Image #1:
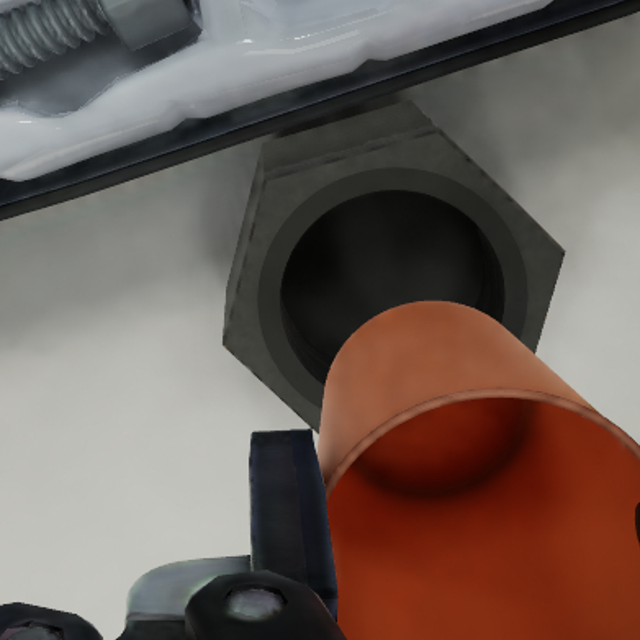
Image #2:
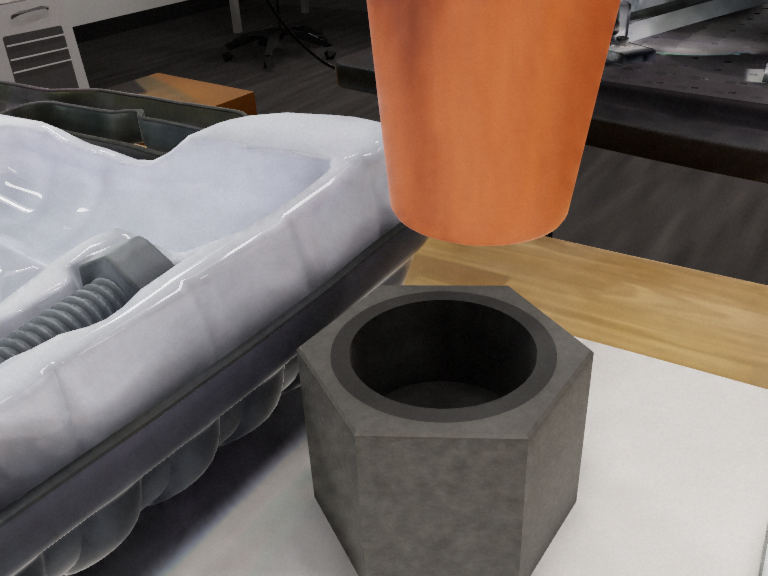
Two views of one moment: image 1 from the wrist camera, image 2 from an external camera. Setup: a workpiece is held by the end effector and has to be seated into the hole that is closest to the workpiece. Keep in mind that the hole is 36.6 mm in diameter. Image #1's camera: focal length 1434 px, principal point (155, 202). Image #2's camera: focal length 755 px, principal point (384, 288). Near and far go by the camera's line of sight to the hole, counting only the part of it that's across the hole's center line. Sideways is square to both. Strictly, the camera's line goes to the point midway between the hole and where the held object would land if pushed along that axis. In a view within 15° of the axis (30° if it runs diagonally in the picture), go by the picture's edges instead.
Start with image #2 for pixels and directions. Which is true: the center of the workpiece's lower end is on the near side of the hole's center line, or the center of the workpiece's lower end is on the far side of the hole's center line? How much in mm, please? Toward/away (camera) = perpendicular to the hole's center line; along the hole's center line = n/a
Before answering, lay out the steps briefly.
Image #2: leading end at (477, 208), hole at (442, 348)
Image #1: leading end at (427, 398), hole at (391, 299)
Let g be the gap along the axis, d the offset away from image #2's camera, and s the offset to the right in image #2
s ≈ 6.2 mm
In image #2 it looks 23.8 mm out along the axis: 0.82 g + 0.57 d - 0.01 s = 23.8
In image #1 it looks -0.3 mm across the axis (right is positive): 0.91 d + 0.41 s = -0.3
Solving: g = 31.3 mm, d = -3.1 mm
Answer: near side, 3.1 mm
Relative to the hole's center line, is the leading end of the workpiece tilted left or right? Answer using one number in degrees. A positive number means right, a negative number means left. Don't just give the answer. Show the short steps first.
Leading end at (477, 208)
30 mm back along its center line: (489, 24)
If it were straight, that would be at (481, 24)
The difference has a component of 8.2 px right
At about 6.74 px/mm, that's 8.2 / 6.74 = 1.2 mm
Its tail end leans asin(1.2 / 30) = 2° that way, so its leading end points left
Answer: -2
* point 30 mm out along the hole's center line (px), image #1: (411, 352)
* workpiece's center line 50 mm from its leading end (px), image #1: (492, 559)
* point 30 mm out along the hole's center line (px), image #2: (441, 207)
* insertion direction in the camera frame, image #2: [0.04, 0.86, 0.50]
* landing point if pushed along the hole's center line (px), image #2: (474, 358)
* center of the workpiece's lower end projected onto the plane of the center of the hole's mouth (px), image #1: (405, 338)
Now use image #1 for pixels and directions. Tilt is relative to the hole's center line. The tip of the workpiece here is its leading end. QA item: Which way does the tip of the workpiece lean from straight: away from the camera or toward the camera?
The tip leans 2° toward the camera.
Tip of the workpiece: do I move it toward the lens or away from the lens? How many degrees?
Away from the lens, 2°
